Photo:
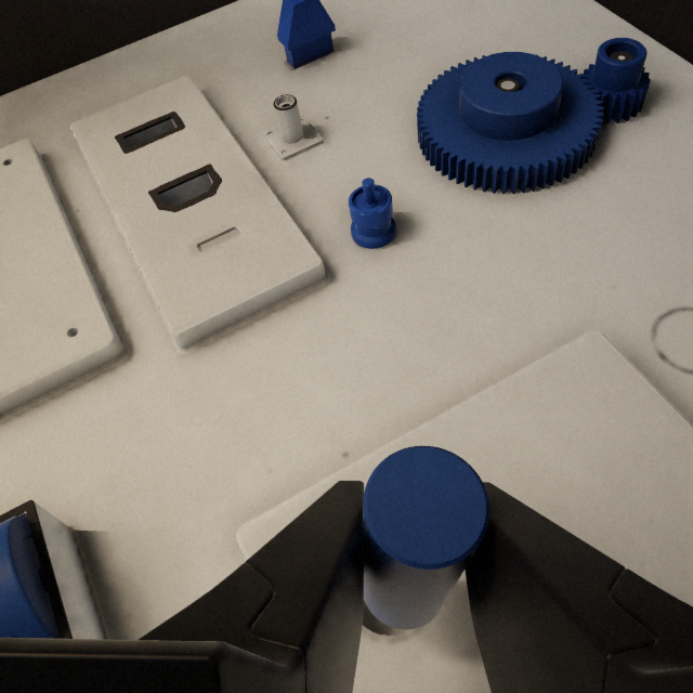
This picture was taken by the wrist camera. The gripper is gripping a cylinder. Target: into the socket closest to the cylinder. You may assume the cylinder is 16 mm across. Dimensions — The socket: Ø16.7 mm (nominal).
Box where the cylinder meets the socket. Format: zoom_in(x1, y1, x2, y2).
zoom_in(280, 403, 570, 693)
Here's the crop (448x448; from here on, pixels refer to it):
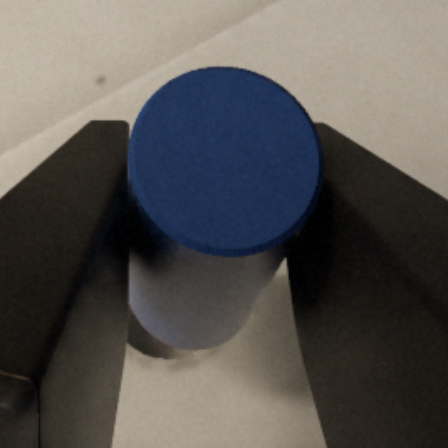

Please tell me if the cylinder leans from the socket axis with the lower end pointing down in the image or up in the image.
Up

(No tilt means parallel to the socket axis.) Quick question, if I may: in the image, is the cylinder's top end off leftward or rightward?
It is off 6° rightward.

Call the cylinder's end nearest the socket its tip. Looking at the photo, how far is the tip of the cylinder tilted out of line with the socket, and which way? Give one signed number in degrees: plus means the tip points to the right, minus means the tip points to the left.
-6°

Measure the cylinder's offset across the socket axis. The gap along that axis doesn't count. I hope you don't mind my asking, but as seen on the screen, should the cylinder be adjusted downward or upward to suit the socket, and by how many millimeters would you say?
Upward, 3.2 mm

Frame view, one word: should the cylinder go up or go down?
up
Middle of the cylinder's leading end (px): [191, 280]
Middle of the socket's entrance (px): [168, 294]
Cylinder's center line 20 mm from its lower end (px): [202, 240]
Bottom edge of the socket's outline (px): [170, 358]
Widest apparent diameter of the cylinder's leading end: 138 px
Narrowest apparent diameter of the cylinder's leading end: 130 px
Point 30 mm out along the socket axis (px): [152, 230]
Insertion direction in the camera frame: [0.11, 0.55, 0.83]
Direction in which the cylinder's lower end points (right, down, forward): [0.01, 0.51, 0.86]

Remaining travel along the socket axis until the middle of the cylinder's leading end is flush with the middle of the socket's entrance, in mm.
Can't tell exactly when looking along the axis: about 16 to 33 mm. A look from the side would help.
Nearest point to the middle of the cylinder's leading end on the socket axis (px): [158, 254]
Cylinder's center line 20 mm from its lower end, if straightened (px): [182, 231]
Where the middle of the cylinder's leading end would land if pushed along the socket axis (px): [197, 317]
